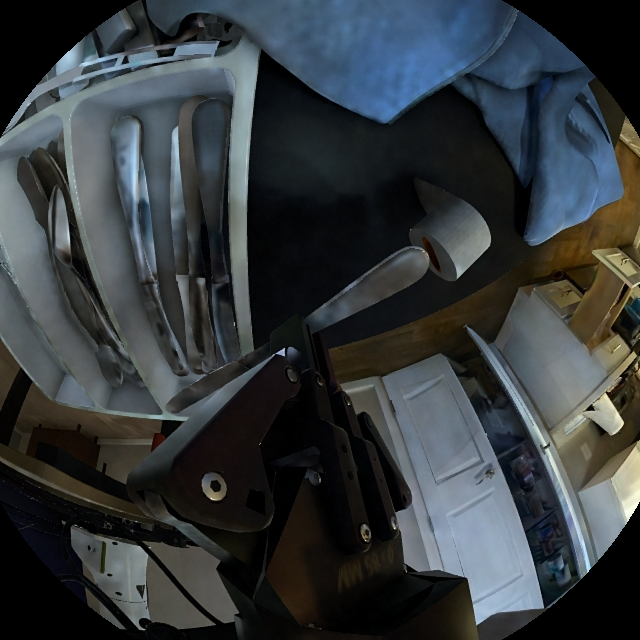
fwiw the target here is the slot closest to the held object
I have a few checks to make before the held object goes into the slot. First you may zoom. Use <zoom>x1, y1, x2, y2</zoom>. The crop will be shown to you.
<zoom>250, 170, 490, 410</zoom>
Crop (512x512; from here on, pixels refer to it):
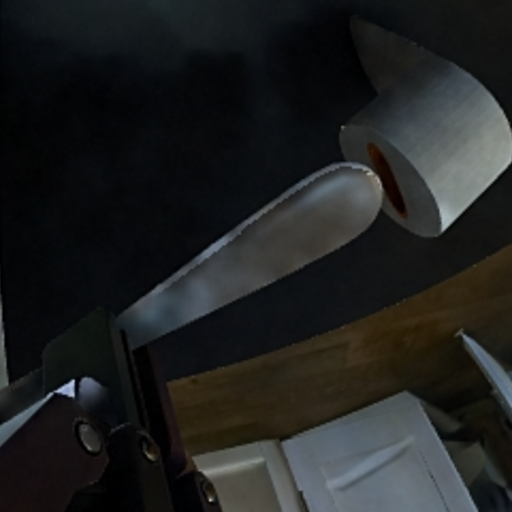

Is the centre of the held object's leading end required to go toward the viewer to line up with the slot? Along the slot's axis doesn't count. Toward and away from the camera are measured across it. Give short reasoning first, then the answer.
Leading end at [379, 180], slot at [388, 182]
Gap along the axis ≈ 8.8 mm
Pushed straight in, it lands at [405, 157]
Its miss has a component of 28.7 px toward the viewer
Scale that way ≈ 1.62 px/mm
Offset = 28.7 / 1.62 = 17.7 mm
So: no

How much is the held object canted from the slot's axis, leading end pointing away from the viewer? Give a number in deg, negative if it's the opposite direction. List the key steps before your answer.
If it were straight, the held object would be seen about 68° from end-on
It's seen about 80° from end-on
Its back end leans 80 - 68 = 12° away from the viewer, so its leading end points toward the viewer
So: -12

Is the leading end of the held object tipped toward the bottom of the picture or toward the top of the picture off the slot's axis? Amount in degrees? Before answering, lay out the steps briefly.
Leading end at [379, 180]
50 mm back along its center line: [191, 293]
If it were straight, that would be at [210, 329]
The difference has a component of 41.7 px toward the top of the picture
At about 4.51 px/mm, that's 41.7 / 4.51 = 9.2 mm
Its back end leans asin(9.2 / 50) = 11° that way, so its leading end points toward the bottom of the picture
So: down, 11°

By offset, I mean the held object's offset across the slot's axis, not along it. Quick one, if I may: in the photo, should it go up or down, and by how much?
Down, 1.8 mm

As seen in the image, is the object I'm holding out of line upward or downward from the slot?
upward

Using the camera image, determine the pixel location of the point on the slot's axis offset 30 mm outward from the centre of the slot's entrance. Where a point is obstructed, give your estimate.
[305, 257]

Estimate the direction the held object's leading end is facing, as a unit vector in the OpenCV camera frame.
[0.81, -0.49, -0.32]
